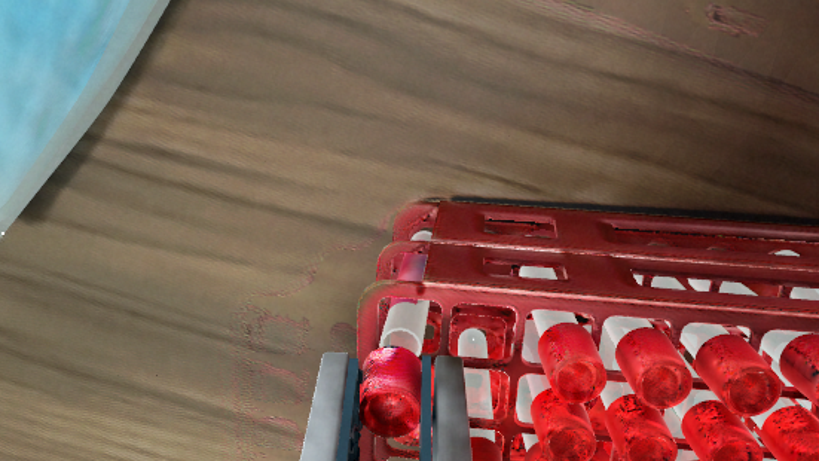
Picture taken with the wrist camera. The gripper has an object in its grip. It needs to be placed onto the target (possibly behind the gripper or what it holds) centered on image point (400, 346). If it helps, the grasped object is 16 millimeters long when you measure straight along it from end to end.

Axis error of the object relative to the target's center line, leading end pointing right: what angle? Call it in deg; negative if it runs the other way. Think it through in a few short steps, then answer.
Leading end at (393, 370)
10 mm back along its center line: (391, 396)
If it were straight, that would be at (387, 395)
The difference has a component of 4.4 px right
At about 4.47 px/mm, that's 4.4 / 4.47 = 1.0 mm
Its back end leans asin(1.0 / 10) = 6° that way, so its leading end points left
=> -6
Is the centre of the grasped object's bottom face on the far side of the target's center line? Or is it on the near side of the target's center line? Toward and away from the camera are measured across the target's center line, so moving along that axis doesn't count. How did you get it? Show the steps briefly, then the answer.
Leading end at (393, 370), target at (400, 346)
Gap along the axis ≈ 18.3 mm
Pushed straight on, it lands at (402, 332)
Its miss has a component of 14.0 px to the near side
Scale that way ≈ 3.29 px/mm
Offset = 14.0 / 3.29 = 4.3 mm
=> Near side
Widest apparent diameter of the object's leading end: 61 px
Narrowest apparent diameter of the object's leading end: 51 px
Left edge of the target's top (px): (379, 341)
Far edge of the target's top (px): (396, 364)
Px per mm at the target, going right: 3.8
